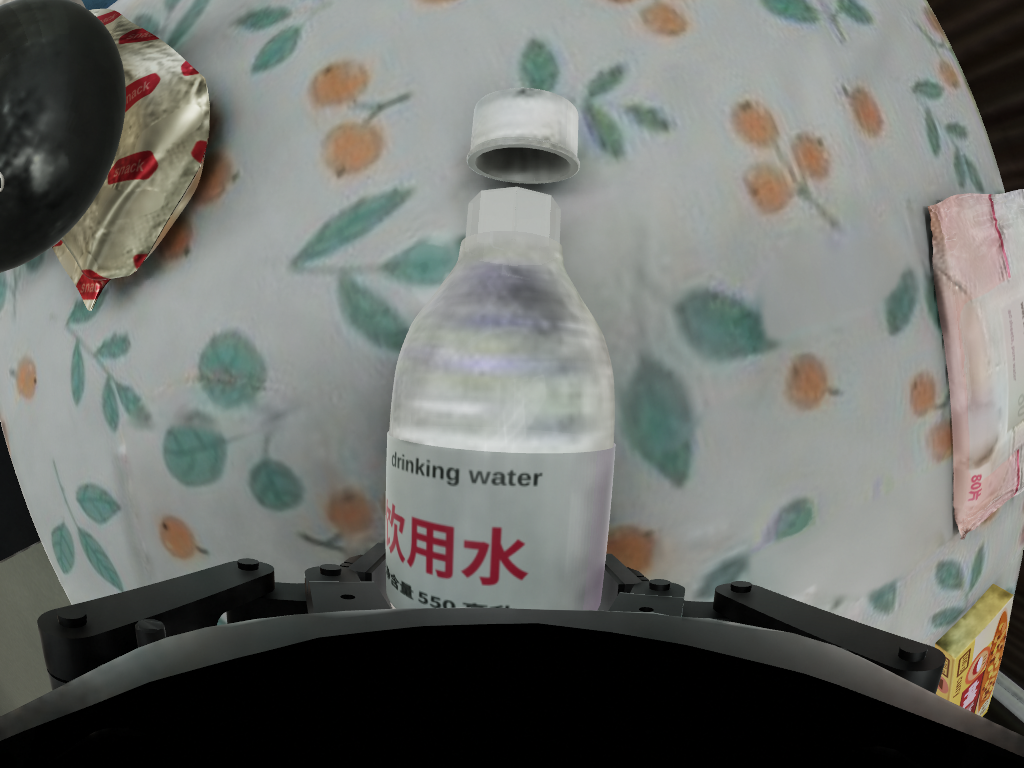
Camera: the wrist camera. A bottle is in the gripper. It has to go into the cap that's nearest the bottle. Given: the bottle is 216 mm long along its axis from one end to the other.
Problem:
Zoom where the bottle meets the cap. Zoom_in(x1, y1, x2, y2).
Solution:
zoom_in(280, 50, 730, 500)
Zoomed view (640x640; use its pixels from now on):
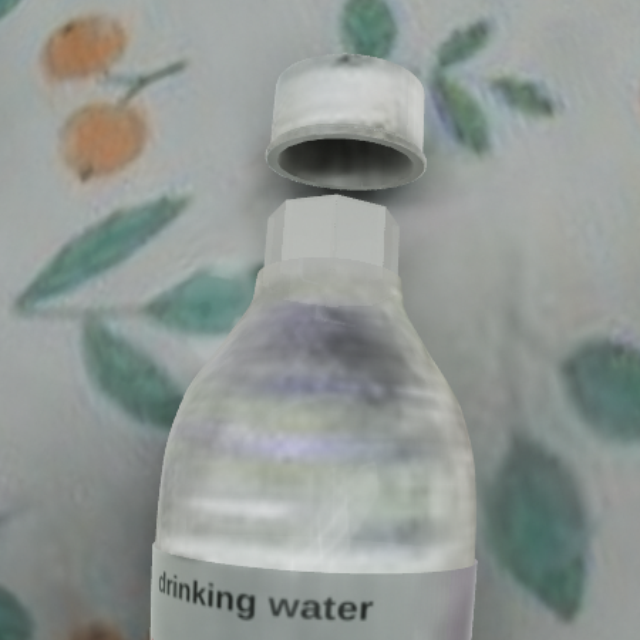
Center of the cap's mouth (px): (345, 164)
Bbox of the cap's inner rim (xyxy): [278, 138, 414, 186]
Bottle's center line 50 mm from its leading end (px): (319, 478)
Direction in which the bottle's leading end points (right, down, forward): [0.05, -1.00, 0.01]
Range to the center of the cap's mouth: 13.7 cm
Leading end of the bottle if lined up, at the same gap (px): (342, 220)
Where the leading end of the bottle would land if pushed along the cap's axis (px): (337, 165)
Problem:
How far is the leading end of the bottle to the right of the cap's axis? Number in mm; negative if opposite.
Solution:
-1.6
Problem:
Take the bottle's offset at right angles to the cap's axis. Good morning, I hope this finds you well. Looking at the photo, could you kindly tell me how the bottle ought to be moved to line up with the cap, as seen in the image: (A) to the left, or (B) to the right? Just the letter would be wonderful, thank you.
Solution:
B
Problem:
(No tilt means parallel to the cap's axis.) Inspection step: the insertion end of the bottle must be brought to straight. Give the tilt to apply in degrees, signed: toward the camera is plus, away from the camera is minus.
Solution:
6°
